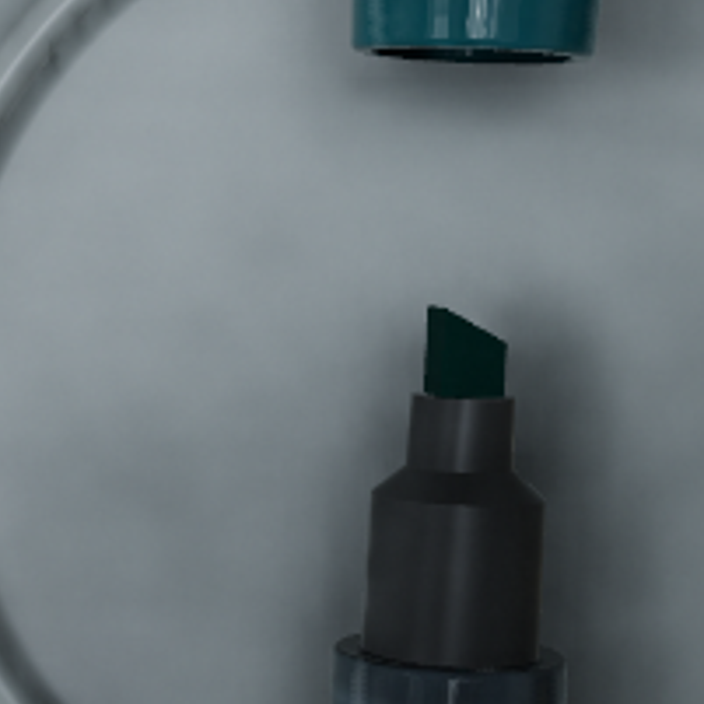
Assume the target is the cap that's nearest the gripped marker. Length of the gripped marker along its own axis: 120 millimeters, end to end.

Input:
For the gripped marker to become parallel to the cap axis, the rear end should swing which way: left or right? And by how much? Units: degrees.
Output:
Left, 0.5 degrees
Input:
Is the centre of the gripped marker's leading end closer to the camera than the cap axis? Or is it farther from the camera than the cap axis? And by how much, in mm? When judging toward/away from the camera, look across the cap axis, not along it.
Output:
Hard to tell from this view: probably between 11.0 mm closer and 4.0 mm farther. A closer look or another angle would help.
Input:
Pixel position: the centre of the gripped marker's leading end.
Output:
(457, 306)
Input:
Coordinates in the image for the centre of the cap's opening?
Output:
(471, 55)
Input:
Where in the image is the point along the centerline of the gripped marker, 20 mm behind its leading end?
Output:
(441, 591)
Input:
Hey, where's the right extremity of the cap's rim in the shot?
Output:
(574, 59)
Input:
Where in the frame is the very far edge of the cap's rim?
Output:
(471, 62)
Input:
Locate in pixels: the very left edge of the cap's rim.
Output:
(370, 51)
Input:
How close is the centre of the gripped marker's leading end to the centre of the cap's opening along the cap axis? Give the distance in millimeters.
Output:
17.1 mm
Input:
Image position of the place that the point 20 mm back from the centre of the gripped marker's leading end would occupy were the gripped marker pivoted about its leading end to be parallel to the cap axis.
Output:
(439, 591)
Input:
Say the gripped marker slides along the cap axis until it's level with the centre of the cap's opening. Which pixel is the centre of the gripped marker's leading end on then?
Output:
(472, 57)
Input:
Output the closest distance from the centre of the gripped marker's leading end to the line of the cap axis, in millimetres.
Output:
2.0 mm
